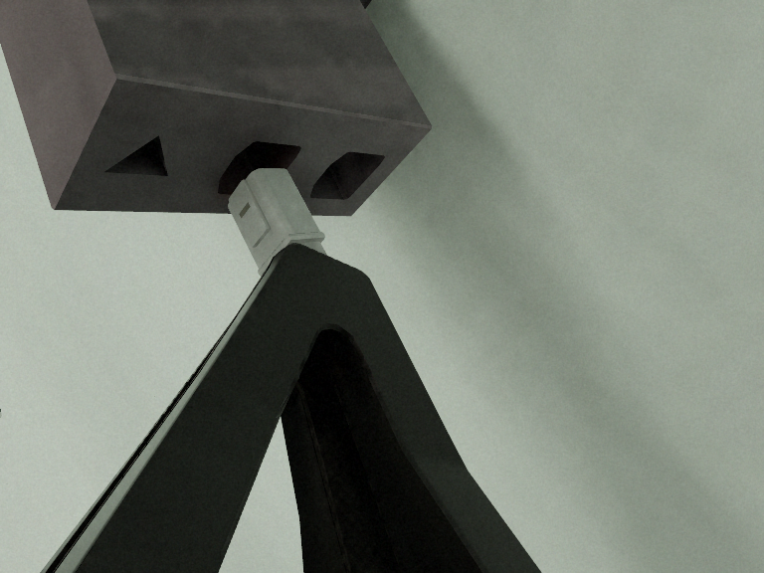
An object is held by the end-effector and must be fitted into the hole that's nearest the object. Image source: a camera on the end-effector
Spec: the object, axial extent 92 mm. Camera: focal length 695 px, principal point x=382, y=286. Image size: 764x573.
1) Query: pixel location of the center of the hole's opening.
x=256, y=170
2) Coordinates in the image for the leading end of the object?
x=255, y=188
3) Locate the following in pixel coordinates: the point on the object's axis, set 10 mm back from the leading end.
x=280, y=237
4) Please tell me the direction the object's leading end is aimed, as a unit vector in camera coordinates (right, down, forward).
[-0.46, -0.83, 0.30]
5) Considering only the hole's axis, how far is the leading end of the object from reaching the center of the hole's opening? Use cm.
0.22 cm
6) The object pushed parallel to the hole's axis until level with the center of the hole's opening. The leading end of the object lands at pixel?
x=250, y=178
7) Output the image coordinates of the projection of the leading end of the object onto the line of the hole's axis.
x=261, y=180
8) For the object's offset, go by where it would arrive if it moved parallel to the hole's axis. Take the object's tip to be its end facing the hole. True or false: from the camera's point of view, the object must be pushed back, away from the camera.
False
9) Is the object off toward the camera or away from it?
away
